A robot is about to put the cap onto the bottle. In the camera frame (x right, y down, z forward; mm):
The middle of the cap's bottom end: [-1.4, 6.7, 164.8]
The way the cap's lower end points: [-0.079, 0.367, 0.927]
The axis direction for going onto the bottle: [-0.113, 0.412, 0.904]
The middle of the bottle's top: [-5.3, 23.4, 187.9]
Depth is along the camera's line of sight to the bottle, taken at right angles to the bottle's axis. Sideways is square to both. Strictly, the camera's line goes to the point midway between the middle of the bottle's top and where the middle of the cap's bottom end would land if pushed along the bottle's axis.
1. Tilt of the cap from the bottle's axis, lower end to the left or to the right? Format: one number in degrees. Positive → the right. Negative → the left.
1
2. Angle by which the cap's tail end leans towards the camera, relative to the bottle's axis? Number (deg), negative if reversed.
3
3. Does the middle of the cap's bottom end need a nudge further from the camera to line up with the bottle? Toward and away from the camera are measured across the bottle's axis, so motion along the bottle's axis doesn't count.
no
